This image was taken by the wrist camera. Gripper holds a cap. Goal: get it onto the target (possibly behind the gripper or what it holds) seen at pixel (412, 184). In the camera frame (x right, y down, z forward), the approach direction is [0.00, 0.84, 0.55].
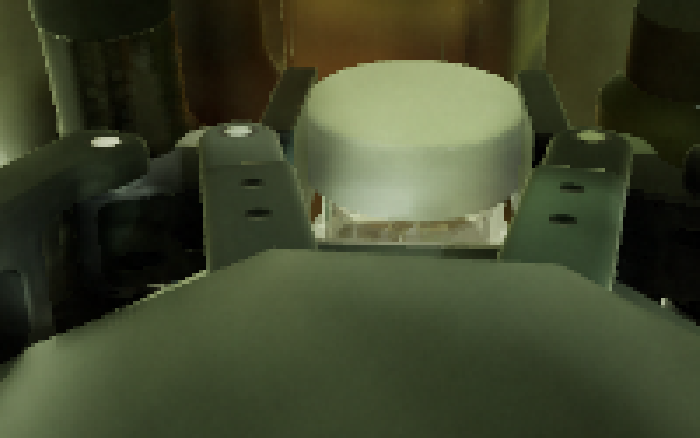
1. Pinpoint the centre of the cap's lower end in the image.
[414, 167]
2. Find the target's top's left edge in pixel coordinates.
[320, 182]
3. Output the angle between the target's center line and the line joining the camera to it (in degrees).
57°
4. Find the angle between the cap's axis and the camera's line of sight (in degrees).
63°
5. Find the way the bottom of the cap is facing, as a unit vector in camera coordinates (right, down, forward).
[0.00, 0.88, 0.48]
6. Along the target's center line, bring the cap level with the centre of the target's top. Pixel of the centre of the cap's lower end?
[413, 185]
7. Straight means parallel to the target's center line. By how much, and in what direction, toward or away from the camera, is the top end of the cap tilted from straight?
5° away from the camera
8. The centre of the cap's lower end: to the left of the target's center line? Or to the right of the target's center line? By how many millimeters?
Right, 0.2 mm
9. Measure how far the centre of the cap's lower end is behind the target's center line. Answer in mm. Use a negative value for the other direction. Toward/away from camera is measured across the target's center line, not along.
-0.2
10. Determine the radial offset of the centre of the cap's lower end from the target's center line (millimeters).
0.3 mm
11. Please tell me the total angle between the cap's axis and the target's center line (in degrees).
5°
